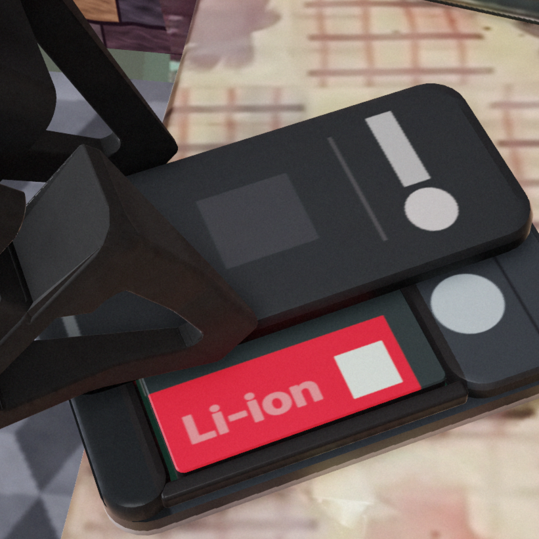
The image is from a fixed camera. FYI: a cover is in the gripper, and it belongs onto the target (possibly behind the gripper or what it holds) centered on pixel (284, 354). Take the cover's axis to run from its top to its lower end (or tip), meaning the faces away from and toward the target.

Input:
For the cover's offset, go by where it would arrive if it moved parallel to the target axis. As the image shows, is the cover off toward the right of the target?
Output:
No

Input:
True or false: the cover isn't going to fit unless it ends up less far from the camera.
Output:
True

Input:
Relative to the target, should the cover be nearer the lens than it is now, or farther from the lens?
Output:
Nearer
